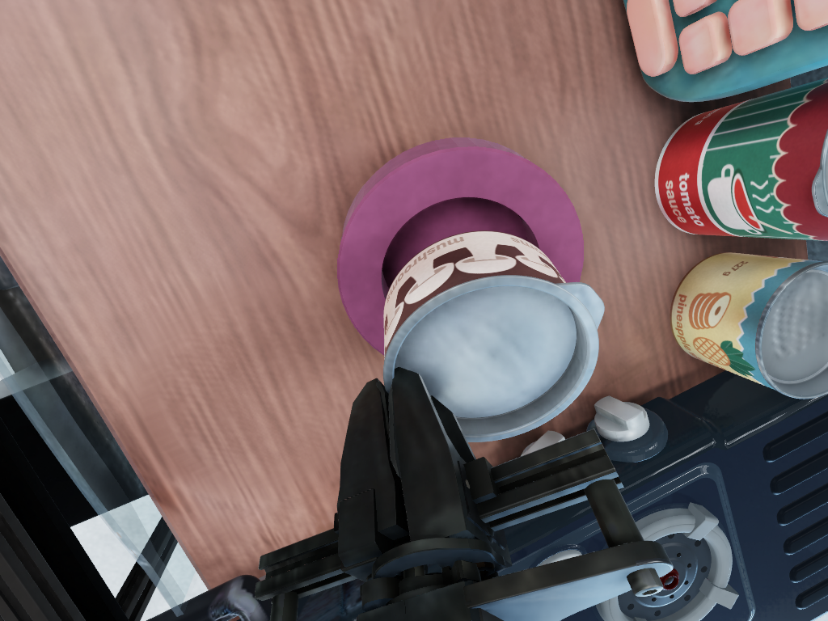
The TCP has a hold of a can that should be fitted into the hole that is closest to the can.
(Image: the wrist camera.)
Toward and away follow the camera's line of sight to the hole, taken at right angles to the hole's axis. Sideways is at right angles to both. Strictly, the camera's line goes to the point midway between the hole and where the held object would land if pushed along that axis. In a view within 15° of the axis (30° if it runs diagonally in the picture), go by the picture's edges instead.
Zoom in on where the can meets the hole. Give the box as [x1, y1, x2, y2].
[340, 130, 670, 460]
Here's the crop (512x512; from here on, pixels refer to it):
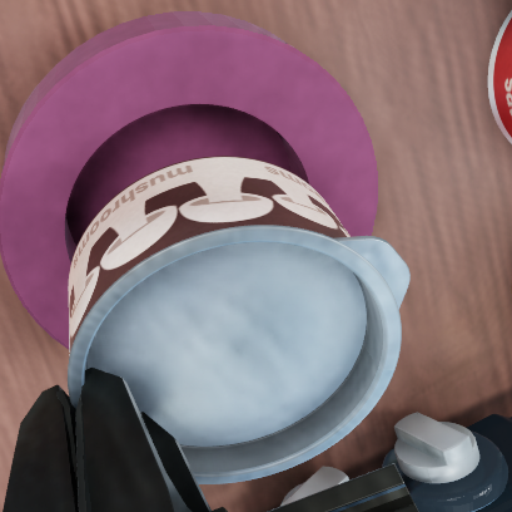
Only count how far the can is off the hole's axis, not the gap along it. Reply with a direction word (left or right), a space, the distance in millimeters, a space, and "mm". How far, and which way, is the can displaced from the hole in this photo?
left 0.8 mm
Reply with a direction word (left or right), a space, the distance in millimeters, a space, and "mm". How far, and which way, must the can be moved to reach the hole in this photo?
right 0.8 mm
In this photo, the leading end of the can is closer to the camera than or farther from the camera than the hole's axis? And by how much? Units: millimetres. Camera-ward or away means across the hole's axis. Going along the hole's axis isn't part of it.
farther, 1.4 mm
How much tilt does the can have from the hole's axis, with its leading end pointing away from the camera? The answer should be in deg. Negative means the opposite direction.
-4.3
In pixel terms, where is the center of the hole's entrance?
(189, 228)
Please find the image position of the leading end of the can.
(205, 283)
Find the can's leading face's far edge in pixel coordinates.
(240, 376)
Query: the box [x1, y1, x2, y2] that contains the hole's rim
[64, 104, 312, 331]
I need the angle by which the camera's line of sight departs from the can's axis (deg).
36.5°
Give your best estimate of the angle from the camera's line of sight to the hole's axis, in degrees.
27.3°
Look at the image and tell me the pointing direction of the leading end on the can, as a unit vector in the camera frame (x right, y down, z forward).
[-0.08, -0.56, 0.83]
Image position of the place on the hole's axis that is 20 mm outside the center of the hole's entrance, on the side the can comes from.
(202, 263)
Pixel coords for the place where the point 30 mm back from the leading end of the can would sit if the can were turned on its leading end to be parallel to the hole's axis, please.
(233, 358)
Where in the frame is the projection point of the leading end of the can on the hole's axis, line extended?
(207, 277)
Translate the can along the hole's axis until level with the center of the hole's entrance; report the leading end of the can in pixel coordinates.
(187, 233)
